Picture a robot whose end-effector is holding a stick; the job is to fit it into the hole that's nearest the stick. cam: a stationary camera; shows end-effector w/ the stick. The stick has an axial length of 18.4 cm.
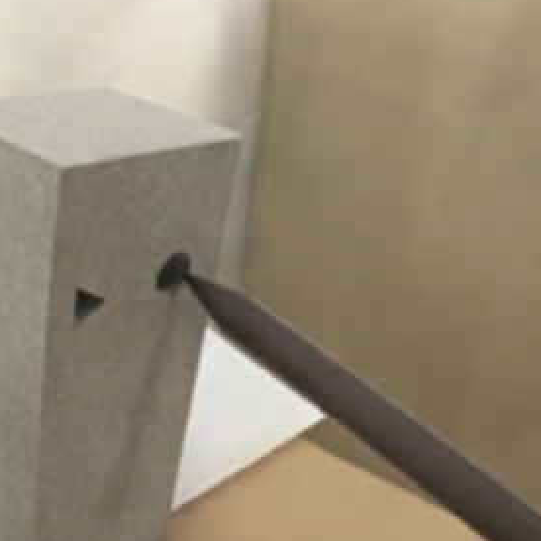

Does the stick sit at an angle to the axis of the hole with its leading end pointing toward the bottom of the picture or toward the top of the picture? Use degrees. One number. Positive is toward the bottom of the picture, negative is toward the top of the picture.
-8
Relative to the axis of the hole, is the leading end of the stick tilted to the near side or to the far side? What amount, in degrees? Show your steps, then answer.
If it were straight, the stick would be seen about 57° from end-on
It's seen about 53° from end-on
Its back end leans 57 - 53 = 4° to the near side, so its leading end points to the far side
Answer: 4° to the far side
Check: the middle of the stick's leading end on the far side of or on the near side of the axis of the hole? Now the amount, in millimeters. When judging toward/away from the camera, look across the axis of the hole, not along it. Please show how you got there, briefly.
Leading end at (182, 273), hole at (173, 275)
Gap along the axis ≈ 0.2 mm
Pushed straight in, it lands at (181, 273)
Its miss has a component of 6.2 px to the far side
Scale that way ≈ 2.93 px/mm
Offset = 6.2 / 2.93 = 2.1 mm
Answer: 2.1 mm to the far side
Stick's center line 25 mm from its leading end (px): (275, 344)
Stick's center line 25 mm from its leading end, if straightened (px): (289, 329)
